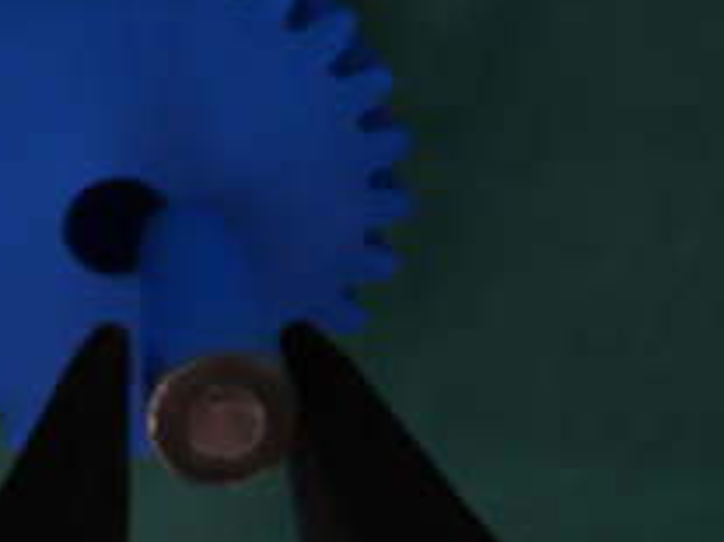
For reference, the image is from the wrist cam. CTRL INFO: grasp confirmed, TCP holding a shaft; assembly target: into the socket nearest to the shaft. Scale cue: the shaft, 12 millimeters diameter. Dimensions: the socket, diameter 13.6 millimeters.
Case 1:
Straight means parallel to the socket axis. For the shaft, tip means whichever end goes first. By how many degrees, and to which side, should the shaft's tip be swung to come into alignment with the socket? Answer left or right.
2 degrees, left
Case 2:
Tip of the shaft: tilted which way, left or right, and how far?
2° to the right
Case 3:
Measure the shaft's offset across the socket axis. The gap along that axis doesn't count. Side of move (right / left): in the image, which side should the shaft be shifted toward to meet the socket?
Left
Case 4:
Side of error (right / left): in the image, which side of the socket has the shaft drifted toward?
Right
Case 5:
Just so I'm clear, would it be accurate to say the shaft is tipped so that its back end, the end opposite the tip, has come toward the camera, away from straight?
Yes
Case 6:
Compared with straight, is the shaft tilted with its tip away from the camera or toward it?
It's tilted with its tip away from the camera.
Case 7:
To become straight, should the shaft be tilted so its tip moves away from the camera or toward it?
It should be tilted so its tip moves toward the camera.
